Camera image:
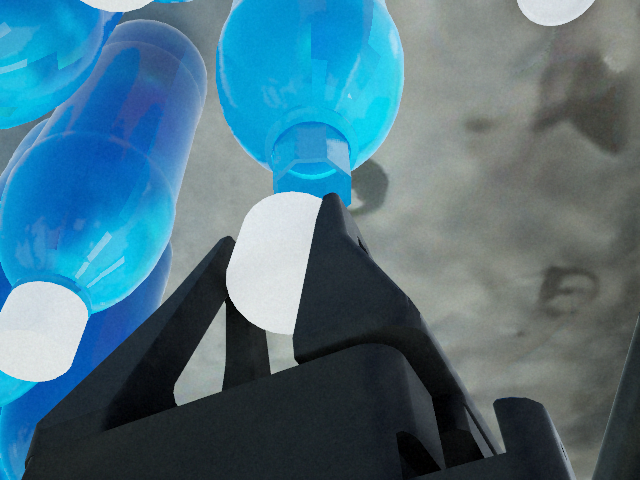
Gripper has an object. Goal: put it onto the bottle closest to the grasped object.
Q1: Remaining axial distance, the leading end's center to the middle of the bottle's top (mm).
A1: 21.5 mm
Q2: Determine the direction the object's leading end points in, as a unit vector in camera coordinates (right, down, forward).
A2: [0.06, -0.49, 0.87]
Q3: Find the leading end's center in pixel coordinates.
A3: (294, 241)
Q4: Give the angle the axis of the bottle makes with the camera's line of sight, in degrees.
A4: 34
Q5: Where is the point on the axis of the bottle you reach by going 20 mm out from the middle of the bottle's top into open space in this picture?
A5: (313, 232)
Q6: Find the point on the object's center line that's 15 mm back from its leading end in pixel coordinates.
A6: (289, 269)
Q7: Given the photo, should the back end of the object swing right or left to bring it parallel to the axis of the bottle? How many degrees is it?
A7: 5° right
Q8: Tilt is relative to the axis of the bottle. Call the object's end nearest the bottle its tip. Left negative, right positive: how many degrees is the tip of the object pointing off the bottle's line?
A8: 5°
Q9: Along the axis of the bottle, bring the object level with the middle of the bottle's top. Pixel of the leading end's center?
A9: (295, 197)
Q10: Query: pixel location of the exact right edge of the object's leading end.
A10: (349, 243)
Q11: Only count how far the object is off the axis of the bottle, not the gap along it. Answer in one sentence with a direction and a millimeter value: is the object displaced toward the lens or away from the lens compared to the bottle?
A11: It is displaced 2.1 mm away from the lens.
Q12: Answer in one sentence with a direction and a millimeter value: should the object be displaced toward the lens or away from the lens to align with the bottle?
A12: It should be displaced 2.1 mm toward the lens.
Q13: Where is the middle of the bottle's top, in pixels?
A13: (312, 191)
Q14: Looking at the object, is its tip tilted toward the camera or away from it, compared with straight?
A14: away
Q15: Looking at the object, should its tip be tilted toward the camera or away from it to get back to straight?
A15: toward
